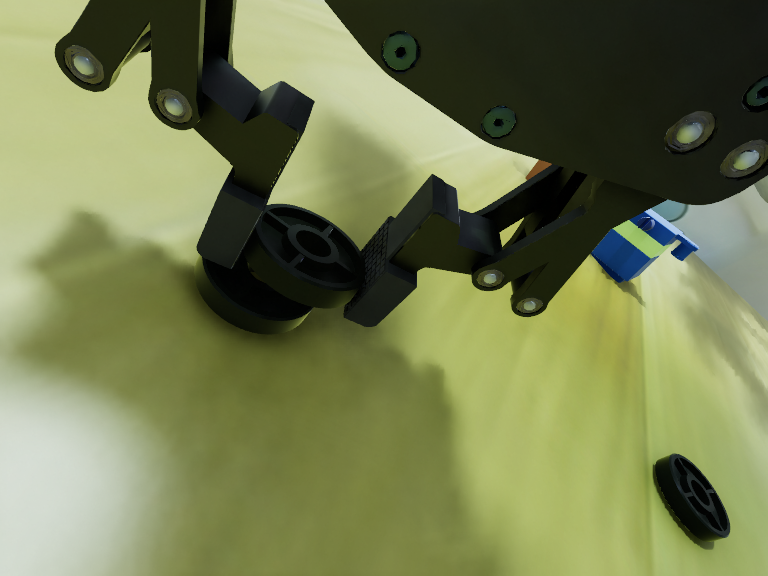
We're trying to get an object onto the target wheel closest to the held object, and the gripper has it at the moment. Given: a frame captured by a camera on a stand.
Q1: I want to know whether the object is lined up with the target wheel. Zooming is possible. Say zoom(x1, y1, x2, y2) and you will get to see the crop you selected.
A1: zoom(110, 50, 420, 360)
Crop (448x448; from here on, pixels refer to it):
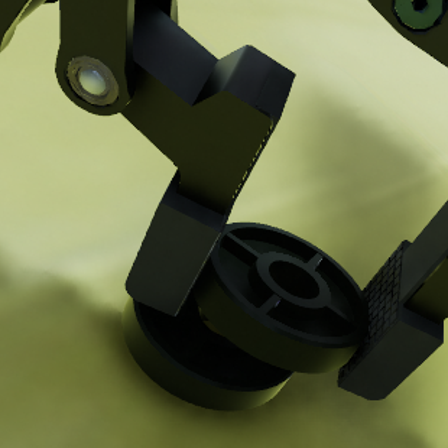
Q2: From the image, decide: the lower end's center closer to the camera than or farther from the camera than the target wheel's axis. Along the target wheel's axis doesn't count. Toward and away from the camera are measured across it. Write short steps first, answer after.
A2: Lower end at (276, 309), target wheel at (225, 316)
Gap along the axis ≈ 5.3 mm
Pushed straight on, it lands at (261, 330)
Its miss has a component of 7.2 px farther from the camera
Scale that way ≈ 4.37 px/mm
Offset = 7.2 / 4.37 = 1.6 mm
So: farther
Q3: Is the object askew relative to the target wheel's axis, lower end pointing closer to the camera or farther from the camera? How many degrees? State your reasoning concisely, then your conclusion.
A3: If it were straight, the object would be seen about 50° from end-on
It's seen about 57° from end-on
Its back end leans 57 - 50 = 7° farther from the camera, so its lower end points closer to the camera
So: closer, 7 deg
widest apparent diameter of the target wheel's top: 184 px
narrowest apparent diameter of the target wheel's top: 121 px
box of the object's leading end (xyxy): [189, 250, 352, 375]
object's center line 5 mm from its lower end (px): (291, 285)
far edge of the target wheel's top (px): (257, 272)
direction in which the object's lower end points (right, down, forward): [-0.54, 0.69, 0.49]
